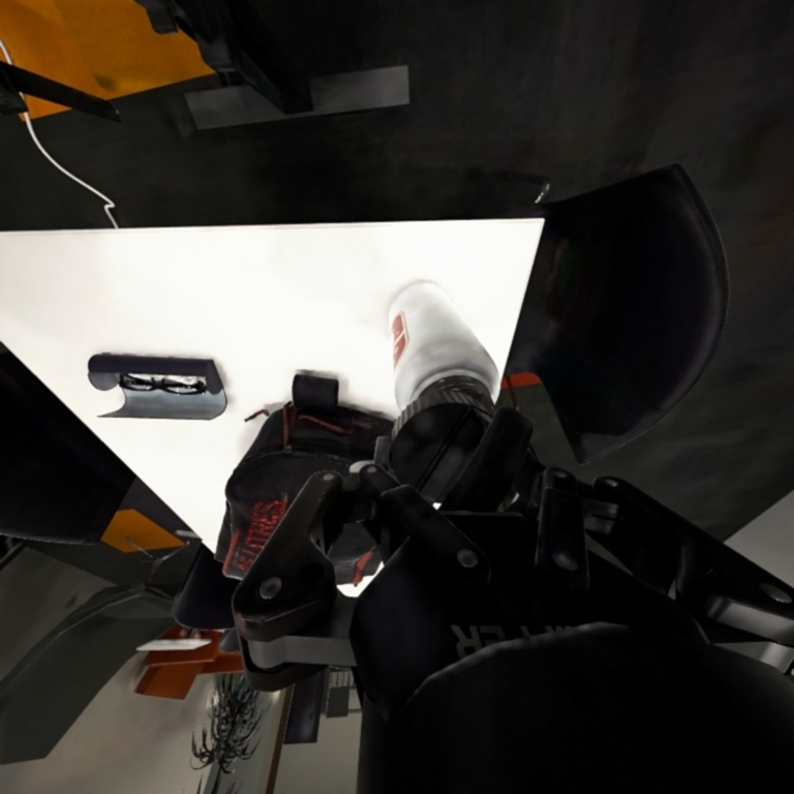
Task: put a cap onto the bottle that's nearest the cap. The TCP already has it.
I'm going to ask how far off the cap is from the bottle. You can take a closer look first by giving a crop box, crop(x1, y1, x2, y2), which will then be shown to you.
crop(250, 290, 550, 590)
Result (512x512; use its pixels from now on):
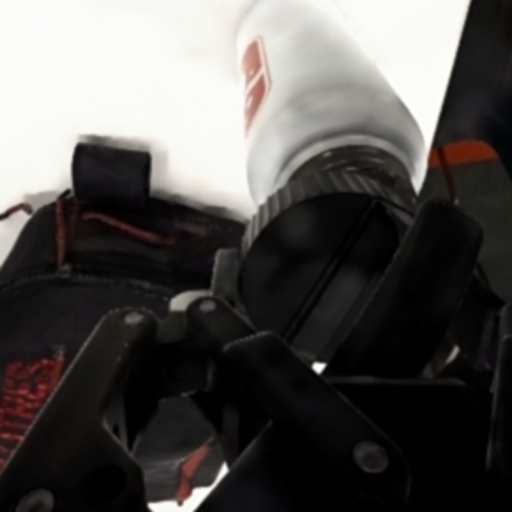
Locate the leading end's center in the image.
[328, 252]
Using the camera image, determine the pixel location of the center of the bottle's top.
[352, 220]
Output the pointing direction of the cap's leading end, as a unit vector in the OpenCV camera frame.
[0.00, -0.34, 0.94]
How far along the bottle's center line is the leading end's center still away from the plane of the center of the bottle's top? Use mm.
23 mm
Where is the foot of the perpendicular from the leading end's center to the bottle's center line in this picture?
[365, 258]
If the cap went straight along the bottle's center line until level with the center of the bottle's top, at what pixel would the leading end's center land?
[319, 214]
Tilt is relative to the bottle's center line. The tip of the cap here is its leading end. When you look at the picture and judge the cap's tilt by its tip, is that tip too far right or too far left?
The tip is too far left.
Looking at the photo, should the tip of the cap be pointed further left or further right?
It should be pointed further right.
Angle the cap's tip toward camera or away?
toward
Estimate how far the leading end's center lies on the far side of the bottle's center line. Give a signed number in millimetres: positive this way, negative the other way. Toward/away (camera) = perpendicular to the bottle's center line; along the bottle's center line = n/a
-9
